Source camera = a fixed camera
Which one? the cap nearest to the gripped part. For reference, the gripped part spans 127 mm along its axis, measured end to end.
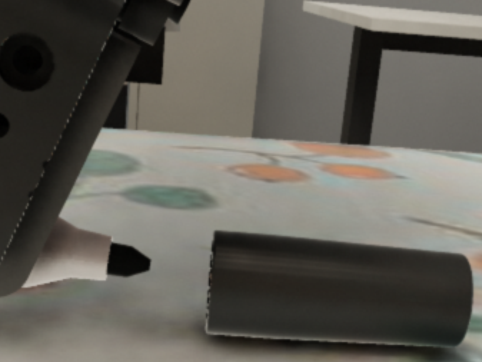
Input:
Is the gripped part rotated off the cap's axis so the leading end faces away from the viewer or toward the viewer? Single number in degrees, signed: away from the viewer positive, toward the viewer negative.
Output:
2.3
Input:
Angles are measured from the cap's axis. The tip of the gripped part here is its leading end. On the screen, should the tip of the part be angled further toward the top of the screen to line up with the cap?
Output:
Yes
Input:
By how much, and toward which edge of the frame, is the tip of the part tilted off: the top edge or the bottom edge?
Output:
4.7° toward the bottom edge
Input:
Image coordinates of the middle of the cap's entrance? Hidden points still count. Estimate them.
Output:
x=209, y=281
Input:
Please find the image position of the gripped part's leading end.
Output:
x=150, y=265
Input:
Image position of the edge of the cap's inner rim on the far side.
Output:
x=208, y=281
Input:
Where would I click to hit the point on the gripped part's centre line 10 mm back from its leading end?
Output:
x=81, y=254
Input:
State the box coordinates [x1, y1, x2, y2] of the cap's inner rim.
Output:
[206, 238, 213, 325]
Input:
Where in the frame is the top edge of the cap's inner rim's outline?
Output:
x=212, y=237
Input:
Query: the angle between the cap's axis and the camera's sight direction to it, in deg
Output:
88.8
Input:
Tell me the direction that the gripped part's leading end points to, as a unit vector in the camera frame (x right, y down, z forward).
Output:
[0.98, 0.16, 0.09]
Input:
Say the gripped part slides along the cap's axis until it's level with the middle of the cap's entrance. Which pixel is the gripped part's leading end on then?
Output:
x=210, y=269
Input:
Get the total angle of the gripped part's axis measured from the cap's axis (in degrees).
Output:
5.3
